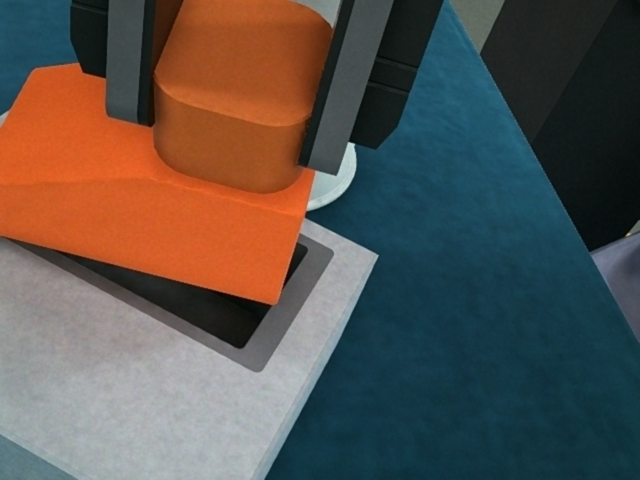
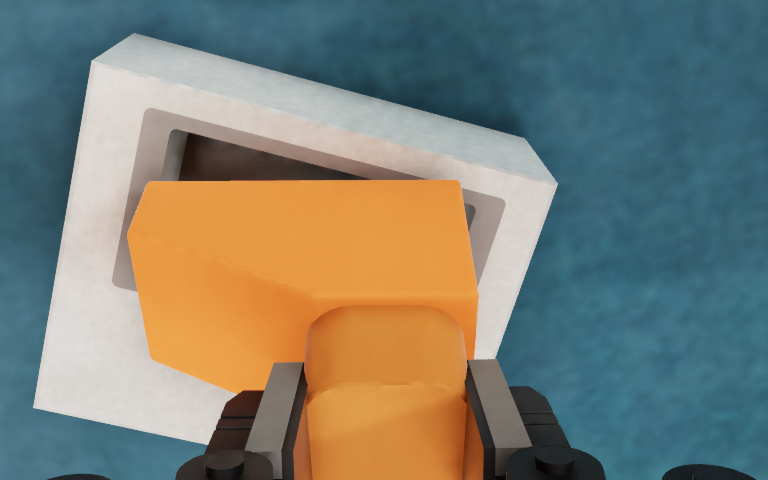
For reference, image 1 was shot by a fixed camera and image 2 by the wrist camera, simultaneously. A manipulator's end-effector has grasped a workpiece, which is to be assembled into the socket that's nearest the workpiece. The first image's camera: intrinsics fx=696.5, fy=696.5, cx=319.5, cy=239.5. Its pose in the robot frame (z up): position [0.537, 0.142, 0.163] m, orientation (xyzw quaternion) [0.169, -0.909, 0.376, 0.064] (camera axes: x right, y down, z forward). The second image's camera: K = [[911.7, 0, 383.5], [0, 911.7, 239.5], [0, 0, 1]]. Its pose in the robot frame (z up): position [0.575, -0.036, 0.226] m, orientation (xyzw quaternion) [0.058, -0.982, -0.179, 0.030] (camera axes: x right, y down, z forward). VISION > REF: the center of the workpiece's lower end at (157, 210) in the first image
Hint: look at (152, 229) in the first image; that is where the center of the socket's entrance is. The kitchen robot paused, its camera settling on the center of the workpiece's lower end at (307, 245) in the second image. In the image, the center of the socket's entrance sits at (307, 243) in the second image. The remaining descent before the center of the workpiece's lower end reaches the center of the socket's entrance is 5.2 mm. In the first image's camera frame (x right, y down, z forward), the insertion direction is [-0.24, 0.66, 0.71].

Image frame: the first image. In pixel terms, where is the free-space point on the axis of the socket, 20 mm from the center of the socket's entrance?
(159, 166)
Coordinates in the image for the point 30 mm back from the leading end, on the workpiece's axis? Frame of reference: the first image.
(154, 128)
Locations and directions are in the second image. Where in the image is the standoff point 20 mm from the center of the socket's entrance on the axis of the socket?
(303, 279)
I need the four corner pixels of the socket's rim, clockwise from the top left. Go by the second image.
(170, 127), (477, 206), (430, 347), (140, 279)
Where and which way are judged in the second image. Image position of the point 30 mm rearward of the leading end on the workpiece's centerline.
(298, 337)
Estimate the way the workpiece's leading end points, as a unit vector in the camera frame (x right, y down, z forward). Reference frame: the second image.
[-0.01, -0.56, 0.83]
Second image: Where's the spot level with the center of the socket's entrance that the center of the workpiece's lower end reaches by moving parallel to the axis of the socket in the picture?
(308, 236)
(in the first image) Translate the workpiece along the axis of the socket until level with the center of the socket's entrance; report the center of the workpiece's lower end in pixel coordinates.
(155, 225)
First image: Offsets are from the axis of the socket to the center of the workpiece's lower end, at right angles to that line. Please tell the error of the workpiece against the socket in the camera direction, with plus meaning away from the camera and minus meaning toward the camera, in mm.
+1 mm
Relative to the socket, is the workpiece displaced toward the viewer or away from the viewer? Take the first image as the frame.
Away from the viewer
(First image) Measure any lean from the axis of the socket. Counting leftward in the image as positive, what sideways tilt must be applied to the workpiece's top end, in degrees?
-4°
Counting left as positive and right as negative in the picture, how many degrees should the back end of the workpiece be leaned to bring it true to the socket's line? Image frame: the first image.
-4°
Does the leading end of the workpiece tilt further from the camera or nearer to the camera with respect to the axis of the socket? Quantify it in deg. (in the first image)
further, 13 degrees
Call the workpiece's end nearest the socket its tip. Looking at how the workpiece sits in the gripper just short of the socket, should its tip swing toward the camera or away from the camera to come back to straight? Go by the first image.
Its tip should swing 13° toward the camera.
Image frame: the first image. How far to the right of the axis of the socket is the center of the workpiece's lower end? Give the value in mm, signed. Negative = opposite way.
+1
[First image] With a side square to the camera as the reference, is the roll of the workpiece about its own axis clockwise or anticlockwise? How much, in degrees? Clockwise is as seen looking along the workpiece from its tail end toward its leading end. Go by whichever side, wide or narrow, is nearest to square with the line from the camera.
clockwise, 19 degrees
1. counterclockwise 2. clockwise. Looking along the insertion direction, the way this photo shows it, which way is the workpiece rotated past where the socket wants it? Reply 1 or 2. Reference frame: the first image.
1
